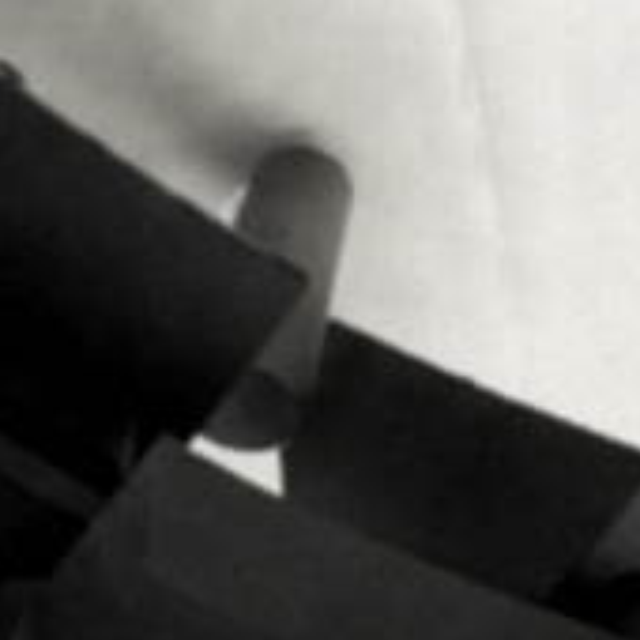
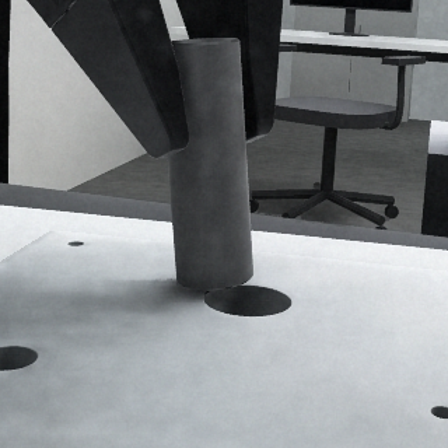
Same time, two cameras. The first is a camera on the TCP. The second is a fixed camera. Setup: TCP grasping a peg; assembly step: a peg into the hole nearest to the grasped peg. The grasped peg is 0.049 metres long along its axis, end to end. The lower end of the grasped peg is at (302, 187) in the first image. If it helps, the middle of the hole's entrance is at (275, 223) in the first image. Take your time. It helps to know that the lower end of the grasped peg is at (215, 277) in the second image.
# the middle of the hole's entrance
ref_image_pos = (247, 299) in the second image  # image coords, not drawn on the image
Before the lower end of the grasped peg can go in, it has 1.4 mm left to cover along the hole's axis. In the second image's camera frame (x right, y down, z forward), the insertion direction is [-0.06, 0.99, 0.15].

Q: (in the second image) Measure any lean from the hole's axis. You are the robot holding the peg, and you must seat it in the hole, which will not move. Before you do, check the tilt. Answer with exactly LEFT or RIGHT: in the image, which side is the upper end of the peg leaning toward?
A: LEFT
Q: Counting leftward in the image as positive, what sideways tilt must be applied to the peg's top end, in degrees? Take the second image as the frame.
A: -7°
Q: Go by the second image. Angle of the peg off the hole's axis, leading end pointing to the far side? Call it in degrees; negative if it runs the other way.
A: 0
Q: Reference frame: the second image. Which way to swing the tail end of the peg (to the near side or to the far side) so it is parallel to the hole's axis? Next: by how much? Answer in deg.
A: 0°
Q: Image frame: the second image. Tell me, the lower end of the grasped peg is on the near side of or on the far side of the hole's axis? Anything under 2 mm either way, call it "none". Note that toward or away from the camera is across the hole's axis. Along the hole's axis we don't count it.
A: Far side
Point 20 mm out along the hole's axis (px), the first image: (258, 311)
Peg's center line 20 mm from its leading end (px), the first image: (279, 265)
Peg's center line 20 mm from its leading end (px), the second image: (208, 183)
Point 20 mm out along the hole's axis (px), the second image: (253, 201)
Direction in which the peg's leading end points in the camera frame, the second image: [0.05, 0.99, 0.16]
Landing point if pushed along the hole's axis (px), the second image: (215, 284)
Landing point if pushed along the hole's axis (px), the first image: (303, 181)
